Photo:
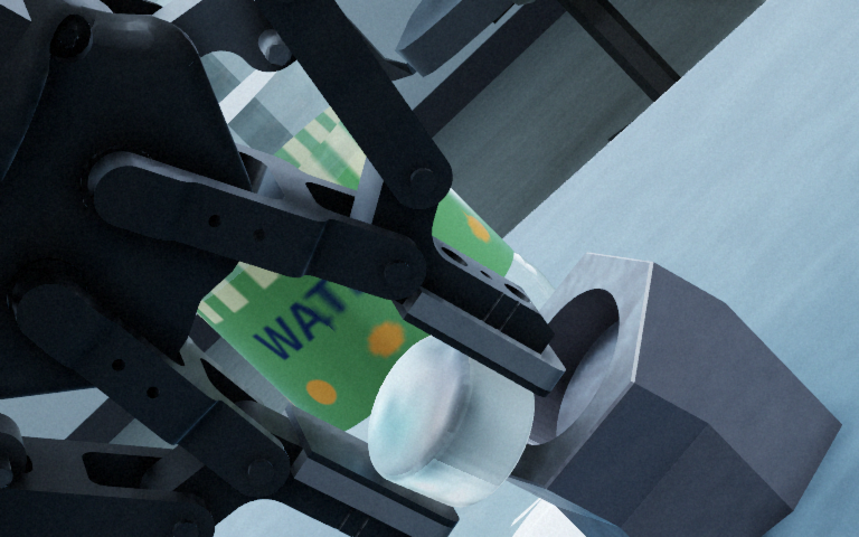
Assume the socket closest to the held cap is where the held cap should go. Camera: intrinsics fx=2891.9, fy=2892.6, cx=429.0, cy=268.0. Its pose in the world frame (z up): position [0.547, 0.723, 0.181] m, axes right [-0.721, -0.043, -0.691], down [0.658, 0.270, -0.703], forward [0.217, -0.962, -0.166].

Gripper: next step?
Swing the held cap's back end 8° away from the camera, pivoting on its leading end. Move the held cap 20.3 mm up in the image and 7.4 mm away from the camera. Then push it straight in.

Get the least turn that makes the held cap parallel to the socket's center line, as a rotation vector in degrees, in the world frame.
[7, 1, -2]

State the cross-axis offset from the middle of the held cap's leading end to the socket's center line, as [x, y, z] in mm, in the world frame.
[-15.9, -12.5, 7.4]

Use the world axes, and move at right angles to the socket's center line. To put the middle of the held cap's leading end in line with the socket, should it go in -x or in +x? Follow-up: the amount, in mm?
15.9 mm -x

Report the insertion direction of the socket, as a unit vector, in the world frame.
[-0.21, -0.29, -0.93]

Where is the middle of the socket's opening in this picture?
[565, 366]

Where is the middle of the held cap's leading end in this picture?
[485, 436]

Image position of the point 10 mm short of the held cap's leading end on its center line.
[448, 417]

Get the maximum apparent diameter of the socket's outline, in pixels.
172

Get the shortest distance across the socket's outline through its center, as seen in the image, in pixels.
77

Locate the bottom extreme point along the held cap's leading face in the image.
[450, 506]

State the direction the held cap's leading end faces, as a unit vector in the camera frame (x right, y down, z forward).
[0.76, 0.39, 0.51]

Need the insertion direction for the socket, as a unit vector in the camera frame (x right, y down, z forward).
[0.81, 0.44, 0.39]

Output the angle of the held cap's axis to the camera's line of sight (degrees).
57

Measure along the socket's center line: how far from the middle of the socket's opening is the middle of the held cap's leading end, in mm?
12.1 mm

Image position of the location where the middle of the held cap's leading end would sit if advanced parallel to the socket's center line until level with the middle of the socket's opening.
[533, 460]

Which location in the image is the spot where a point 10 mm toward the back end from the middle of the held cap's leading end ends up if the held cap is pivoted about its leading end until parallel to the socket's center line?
[446, 415]
